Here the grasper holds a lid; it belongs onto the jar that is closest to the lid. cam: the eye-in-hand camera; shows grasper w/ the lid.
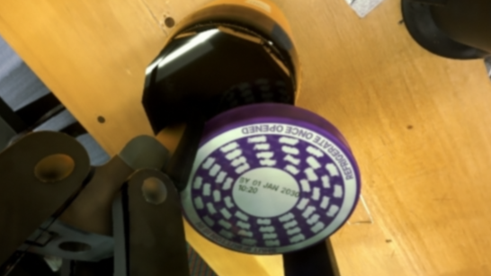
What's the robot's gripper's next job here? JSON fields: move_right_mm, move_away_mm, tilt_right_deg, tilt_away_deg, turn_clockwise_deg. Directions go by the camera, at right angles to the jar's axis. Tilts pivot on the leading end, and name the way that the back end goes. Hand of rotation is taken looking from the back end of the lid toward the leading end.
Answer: {"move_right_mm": -23.2, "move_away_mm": -21.3, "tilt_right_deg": -7, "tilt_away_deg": 0, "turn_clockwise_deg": 0}

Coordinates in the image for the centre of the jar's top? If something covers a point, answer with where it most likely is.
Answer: (215, 109)

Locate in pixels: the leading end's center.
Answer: (263, 179)

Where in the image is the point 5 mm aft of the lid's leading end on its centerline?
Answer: (265, 189)

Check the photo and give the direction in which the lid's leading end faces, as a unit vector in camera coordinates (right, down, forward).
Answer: [0.04, -0.44, 0.90]

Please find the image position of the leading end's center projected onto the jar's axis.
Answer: (210, 121)

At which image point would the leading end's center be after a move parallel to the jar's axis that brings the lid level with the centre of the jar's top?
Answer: (264, 164)

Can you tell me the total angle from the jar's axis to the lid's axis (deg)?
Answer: 7
